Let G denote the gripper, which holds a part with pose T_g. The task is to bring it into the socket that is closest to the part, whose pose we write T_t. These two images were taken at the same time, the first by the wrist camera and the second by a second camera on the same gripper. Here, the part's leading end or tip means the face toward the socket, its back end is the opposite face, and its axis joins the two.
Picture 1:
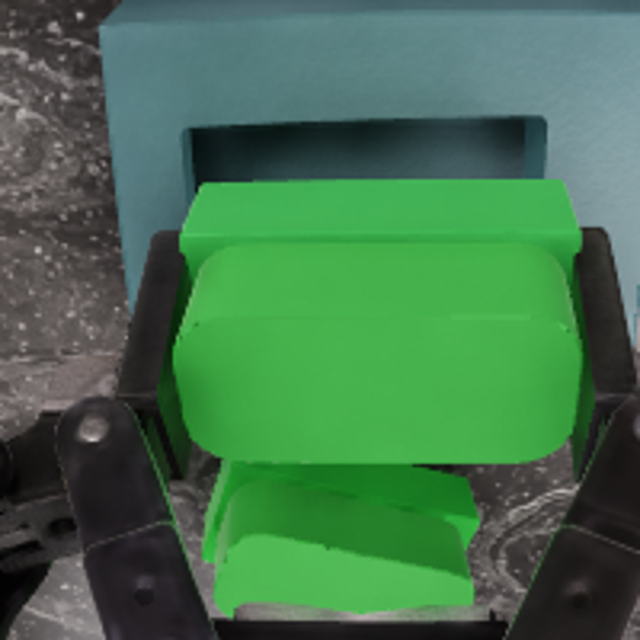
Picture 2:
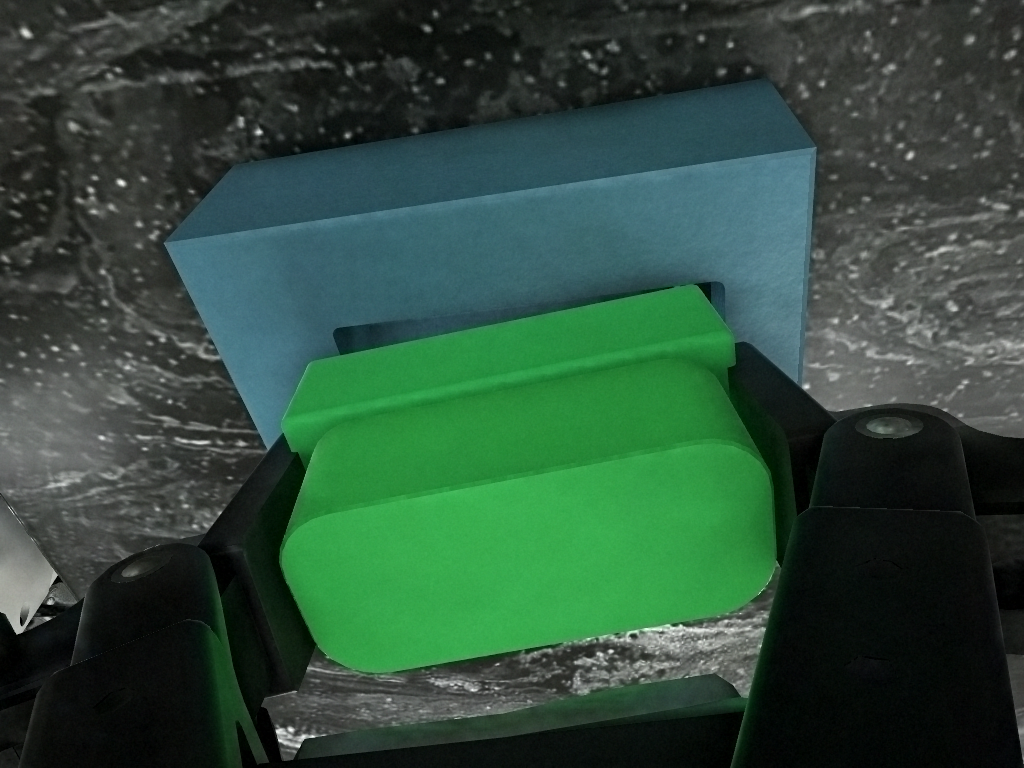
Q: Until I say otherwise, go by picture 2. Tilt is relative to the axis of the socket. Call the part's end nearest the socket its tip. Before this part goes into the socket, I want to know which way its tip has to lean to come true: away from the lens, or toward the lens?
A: Toward the lens

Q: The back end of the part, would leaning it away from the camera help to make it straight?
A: Yes

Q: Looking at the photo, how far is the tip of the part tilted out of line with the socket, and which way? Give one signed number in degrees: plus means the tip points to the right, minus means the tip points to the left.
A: -5°

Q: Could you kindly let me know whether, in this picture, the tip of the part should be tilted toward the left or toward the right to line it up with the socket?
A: The tip should be tilted toward the right.

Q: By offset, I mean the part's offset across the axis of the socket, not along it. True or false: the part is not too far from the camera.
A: True

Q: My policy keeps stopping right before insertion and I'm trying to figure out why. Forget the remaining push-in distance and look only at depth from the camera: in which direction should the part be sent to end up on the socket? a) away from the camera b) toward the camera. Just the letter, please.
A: a

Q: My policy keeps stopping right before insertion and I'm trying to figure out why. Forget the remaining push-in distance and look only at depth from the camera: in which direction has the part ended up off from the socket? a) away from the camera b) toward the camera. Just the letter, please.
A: b

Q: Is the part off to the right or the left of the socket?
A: It's off to the left.

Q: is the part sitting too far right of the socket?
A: no

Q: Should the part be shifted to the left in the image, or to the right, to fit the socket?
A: It should be shifted to the right.
